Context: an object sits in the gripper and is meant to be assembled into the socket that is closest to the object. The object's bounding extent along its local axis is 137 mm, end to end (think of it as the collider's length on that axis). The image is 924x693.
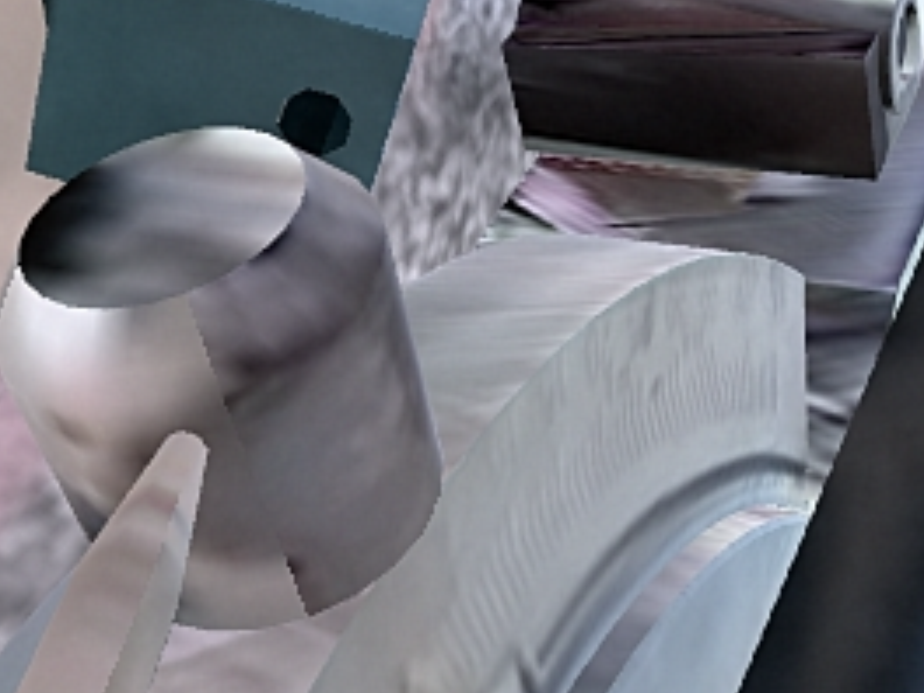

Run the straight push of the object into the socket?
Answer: No. Tilt the object's rear end 4° farther from the camera, pivoting on its leading end. Move the object 2.7 mm farther from the camera. Then push it straight in.
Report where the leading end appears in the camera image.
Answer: x=186, y=449
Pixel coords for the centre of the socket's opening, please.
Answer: x=314, y=122
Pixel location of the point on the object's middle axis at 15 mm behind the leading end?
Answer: x=142, y=555
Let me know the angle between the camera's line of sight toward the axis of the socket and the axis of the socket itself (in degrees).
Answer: 29
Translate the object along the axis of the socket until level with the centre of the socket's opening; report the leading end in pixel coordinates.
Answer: x=323, y=106
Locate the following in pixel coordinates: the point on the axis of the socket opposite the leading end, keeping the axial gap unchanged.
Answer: x=174, y=469
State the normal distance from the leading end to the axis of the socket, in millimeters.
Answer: 2.7
